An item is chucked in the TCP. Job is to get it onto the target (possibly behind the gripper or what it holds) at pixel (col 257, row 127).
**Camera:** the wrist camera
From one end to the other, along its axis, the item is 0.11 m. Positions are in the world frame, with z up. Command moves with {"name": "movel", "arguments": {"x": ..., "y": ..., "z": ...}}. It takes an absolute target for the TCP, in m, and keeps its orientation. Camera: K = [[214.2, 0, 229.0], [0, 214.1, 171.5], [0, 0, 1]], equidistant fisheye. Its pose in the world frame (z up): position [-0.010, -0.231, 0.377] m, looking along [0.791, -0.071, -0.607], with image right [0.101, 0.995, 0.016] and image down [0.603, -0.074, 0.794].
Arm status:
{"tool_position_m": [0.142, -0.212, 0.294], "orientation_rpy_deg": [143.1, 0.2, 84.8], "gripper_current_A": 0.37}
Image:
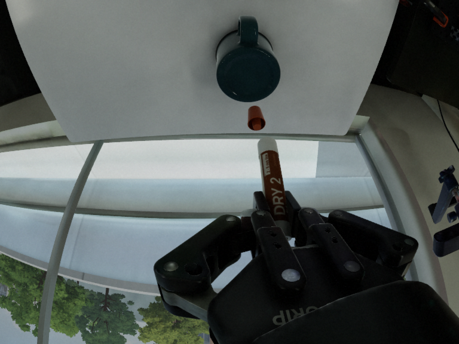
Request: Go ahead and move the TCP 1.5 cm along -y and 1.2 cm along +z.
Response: {"name": "movel", "arguments": {"x": 0.142, "y": -0.227, "z": 0.306}}
